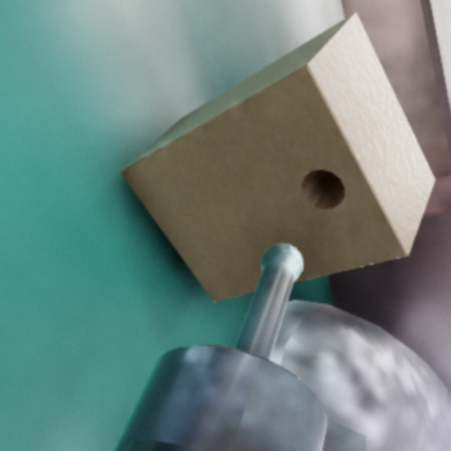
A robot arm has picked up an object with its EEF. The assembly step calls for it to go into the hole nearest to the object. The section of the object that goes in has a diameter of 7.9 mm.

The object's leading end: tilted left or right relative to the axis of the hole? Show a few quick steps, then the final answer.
Leading end at [286, 250]
30 mm back along its center line: [242, 383]
If it were straight, that would be at [215, 365]
The difference has a component of 32.3 px right
At about 6.68 px/mm, that's 32.3 / 6.68 = 4.8 mm
Its tail end leans asin(4.8 / 30) = 9° that way, so its leading end points left
Final answer: left
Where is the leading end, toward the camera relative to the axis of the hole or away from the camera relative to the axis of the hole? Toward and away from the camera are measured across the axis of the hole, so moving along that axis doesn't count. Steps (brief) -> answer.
Leading end at [286, 250], hole at [322, 190]
Gap along the axis ≈ 20.9 mm
Pushed straight in, it lands at [321, 193]
Its miss has a component of 3.6 px away from the camera
Scale that way ≈ 4.01 px/mm
Offset = 3.6 / 4.01 = 0.9 mm
Final answer: away
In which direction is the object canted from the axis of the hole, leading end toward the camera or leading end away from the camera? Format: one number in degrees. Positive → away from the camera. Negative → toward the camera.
-2
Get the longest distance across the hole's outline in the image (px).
45 px
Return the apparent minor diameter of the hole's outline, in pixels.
37 px
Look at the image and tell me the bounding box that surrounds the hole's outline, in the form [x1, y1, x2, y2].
[301, 170, 344, 208]
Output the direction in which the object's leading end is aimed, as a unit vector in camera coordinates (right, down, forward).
[0.32, -0.72, 0.62]
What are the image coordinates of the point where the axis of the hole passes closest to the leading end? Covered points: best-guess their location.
[287, 246]
